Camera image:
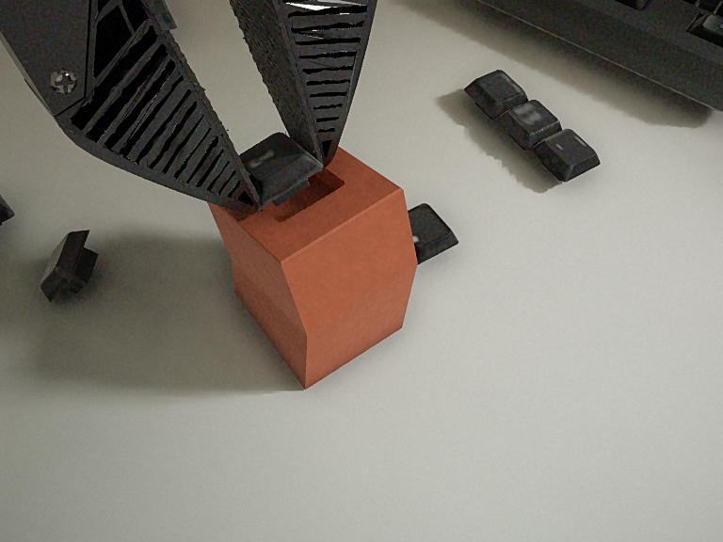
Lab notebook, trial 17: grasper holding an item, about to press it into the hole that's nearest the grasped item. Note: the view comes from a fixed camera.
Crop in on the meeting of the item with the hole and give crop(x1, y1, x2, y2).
crop(170, 110, 360, 300)
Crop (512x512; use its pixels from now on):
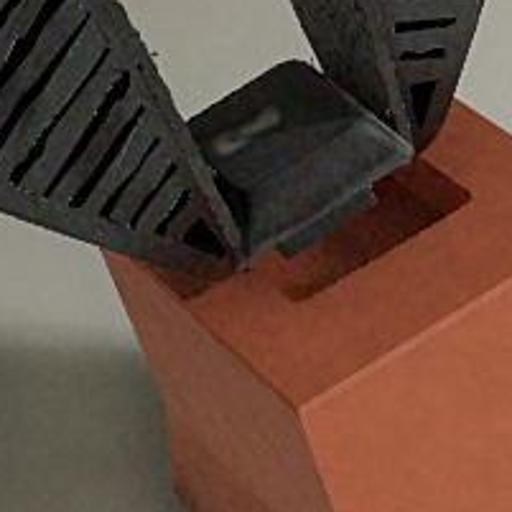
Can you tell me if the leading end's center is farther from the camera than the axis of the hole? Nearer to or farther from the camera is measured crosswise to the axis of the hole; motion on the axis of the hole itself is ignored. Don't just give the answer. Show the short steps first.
Leading end at [306, 207], hole at [330, 205]
Gap along the axis ≈ 1.4 mm
Pushed straight in, it lands at [310, 219]
Its miss has a component of 6.6 px closer to the camera
Scale that way ≈ 6.28 px/mm
Offset = 6.6 / 6.28 = 1.1 mm
Answer: No
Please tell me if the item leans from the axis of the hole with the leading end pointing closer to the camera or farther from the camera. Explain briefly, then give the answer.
If it were straight, the item would be seen about 55° from end-on
It's seen about 53° from end-on
Its tail end leans 55 - 53 = 2° closer to the camera, so its leading end points farther from the camera
Answer: Farther
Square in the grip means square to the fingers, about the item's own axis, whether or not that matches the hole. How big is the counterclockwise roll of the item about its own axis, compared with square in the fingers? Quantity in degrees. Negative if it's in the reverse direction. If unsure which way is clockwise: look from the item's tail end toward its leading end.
-1
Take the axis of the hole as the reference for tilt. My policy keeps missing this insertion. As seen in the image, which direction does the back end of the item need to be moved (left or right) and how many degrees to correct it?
Right, 5 degrees
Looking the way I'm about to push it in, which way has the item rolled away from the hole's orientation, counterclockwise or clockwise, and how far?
Clockwise, 3°.
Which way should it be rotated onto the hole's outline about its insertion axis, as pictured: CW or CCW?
CCW
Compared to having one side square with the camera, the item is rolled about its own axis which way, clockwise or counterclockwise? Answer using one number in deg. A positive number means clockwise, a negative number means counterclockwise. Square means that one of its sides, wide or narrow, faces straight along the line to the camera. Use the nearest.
-14
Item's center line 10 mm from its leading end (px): [269, 124]
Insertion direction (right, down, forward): [0.19, 0.71, 0.68]
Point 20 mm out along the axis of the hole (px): [272, 23]
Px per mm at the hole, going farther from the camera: 6.3
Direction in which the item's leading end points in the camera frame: [0.26, 0.65, 0.71]
